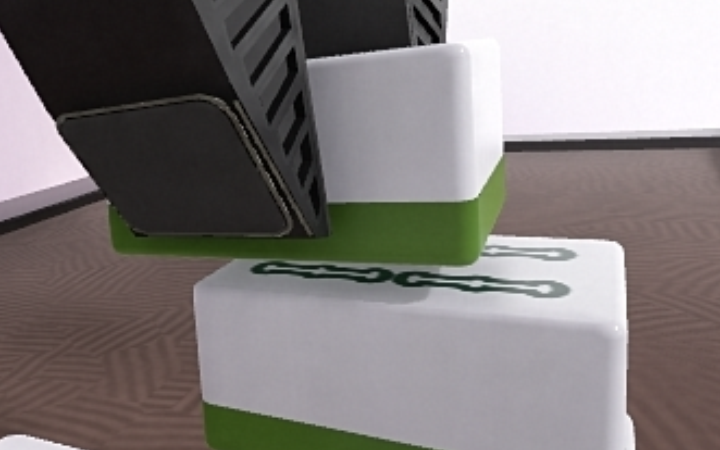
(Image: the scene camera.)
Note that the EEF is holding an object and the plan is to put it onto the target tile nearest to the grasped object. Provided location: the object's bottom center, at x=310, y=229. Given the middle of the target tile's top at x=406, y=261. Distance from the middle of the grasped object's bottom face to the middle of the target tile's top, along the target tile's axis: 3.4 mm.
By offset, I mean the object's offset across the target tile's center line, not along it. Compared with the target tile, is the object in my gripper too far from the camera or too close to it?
It's too far from the camera.

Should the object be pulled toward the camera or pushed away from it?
pulled

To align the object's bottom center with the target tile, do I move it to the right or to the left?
right

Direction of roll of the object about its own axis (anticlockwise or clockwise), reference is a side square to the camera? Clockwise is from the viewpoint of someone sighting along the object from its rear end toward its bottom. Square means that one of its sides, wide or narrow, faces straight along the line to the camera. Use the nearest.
clockwise

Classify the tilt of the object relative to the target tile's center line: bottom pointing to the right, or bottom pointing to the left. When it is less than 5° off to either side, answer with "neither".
neither

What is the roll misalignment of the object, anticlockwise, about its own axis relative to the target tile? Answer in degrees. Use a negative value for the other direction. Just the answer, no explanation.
2

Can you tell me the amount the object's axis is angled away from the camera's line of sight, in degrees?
77

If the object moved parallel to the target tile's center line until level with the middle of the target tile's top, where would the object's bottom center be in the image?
x=311, y=251
